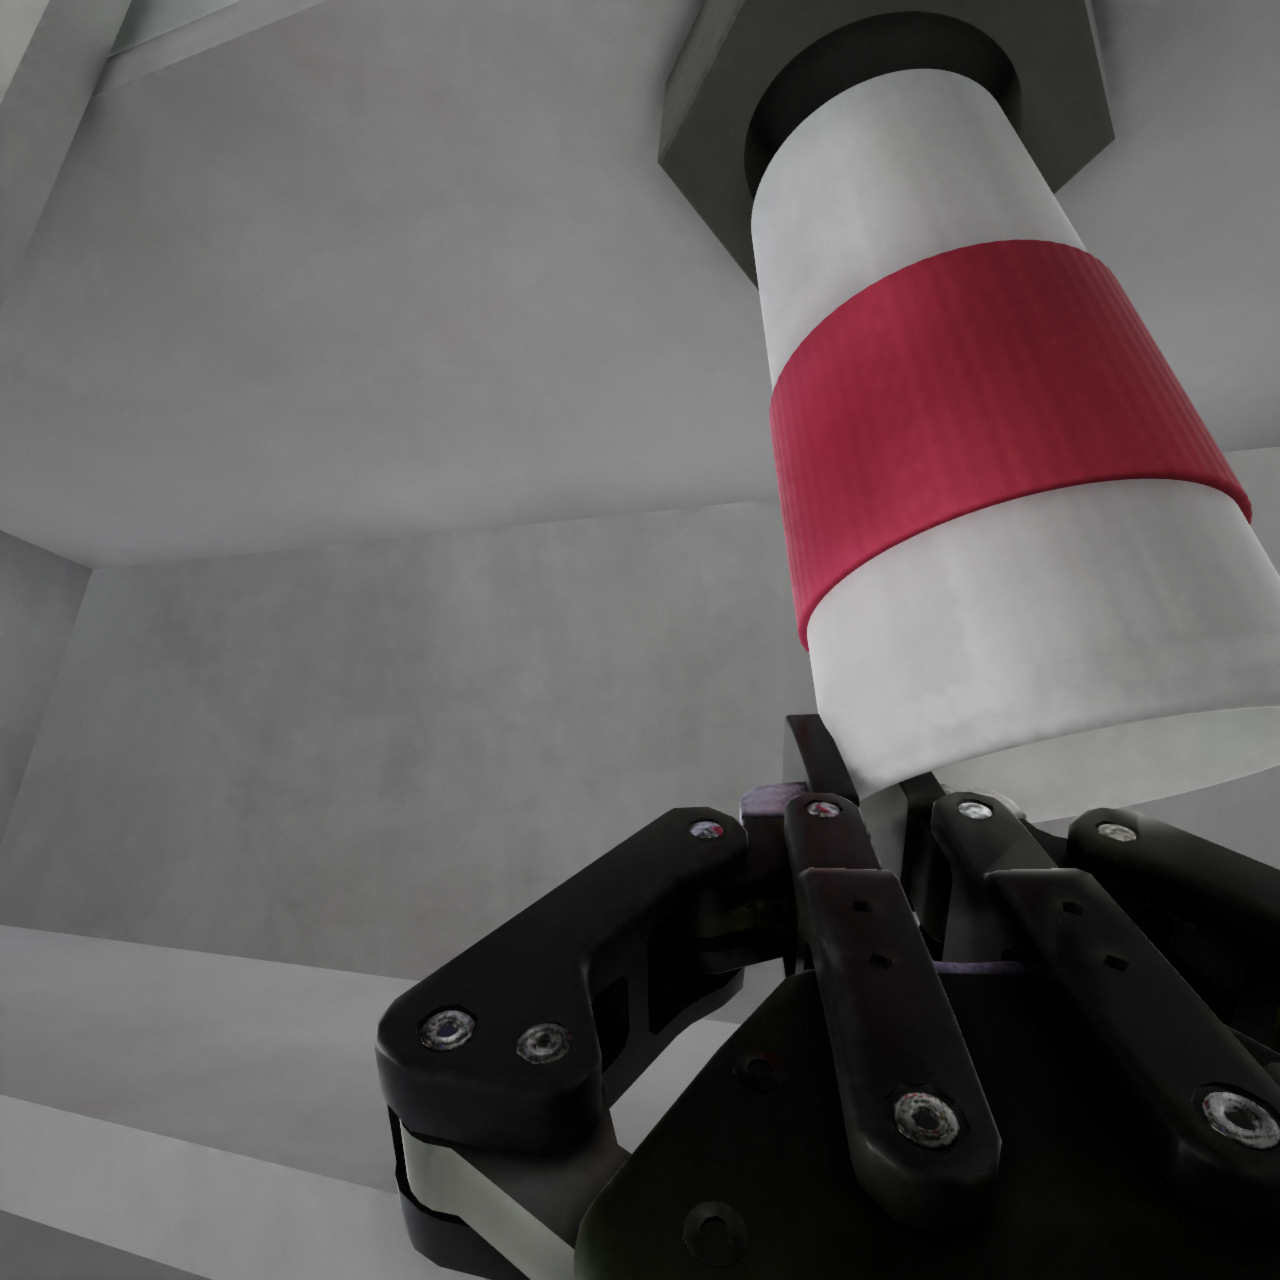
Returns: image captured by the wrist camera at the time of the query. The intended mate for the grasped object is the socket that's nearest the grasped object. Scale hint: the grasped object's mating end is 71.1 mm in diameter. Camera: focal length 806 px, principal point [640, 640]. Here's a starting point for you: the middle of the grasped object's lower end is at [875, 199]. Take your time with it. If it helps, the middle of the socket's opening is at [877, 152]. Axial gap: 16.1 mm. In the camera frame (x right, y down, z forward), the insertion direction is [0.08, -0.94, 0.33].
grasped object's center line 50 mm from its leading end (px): [922, 340]
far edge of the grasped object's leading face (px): [878, 293]
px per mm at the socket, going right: 3.9
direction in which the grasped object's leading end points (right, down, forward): [-0.11, -0.91, 0.41]
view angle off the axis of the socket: 40°
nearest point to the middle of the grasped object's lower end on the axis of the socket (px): [877, 197]
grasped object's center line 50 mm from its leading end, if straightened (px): [878, 352]

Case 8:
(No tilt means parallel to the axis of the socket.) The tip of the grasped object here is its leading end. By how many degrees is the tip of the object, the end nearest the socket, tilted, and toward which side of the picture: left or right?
12° to the left

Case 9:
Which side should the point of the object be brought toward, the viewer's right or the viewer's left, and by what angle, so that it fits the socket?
The viewer's right, 12°

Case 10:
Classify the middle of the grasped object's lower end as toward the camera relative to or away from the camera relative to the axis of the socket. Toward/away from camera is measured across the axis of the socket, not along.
away

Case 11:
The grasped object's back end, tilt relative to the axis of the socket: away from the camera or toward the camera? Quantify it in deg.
toward, 2°
